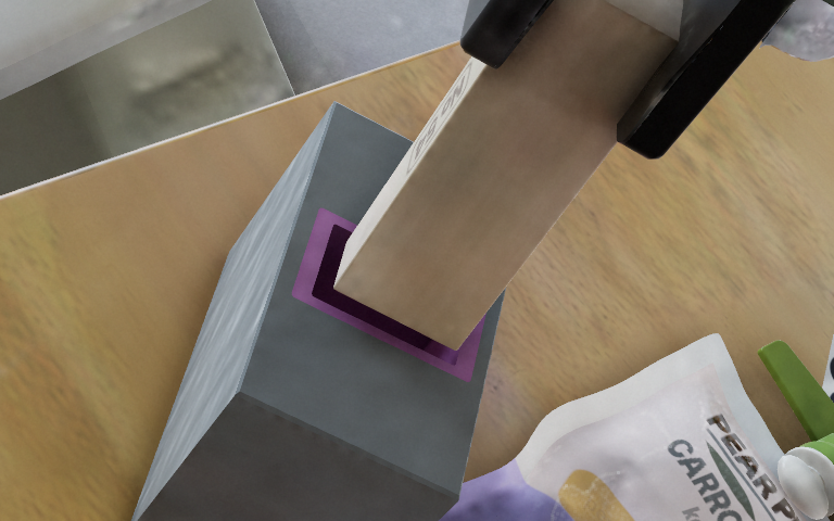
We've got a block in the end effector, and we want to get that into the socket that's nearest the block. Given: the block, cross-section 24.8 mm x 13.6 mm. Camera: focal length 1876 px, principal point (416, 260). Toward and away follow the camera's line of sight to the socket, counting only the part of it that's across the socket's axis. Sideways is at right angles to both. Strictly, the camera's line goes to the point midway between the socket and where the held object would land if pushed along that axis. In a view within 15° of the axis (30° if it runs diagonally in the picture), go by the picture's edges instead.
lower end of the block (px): (400, 296)
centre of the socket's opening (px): (394, 294)
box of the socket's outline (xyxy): [310, 223, 473, 366]
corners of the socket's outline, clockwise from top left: (333, 223), (473, 292), (455, 366), (310, 295)
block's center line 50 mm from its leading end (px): (543, 99)
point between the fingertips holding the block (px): (563, 74)
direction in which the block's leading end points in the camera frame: [-0.47, 0.65, 0.60]
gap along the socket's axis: 2.5 mm
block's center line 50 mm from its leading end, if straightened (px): (540, 130)
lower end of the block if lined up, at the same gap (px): (400, 286)
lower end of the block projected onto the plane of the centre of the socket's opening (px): (394, 304)

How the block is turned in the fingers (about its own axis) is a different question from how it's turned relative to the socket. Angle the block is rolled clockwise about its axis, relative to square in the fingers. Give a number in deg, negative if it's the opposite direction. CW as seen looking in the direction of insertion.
+0.8

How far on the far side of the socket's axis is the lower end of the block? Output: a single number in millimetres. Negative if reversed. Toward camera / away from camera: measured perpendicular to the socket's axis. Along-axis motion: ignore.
-1.8

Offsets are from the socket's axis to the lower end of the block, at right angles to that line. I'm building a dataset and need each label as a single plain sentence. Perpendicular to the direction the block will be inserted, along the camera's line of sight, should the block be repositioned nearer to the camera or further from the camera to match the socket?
It should be repositioned further from the camera.

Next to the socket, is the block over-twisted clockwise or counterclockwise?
clockwise

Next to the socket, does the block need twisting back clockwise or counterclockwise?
counterclockwise

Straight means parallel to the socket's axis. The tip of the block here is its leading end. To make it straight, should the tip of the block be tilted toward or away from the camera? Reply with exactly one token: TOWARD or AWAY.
AWAY

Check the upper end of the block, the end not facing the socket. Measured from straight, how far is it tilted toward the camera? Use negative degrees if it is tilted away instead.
-8.2°

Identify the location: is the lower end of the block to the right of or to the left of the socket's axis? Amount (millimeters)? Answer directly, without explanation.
right, 1.2 mm

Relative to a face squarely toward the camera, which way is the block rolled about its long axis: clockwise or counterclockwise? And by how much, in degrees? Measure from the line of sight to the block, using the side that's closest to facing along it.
counterclockwise, 14.1°
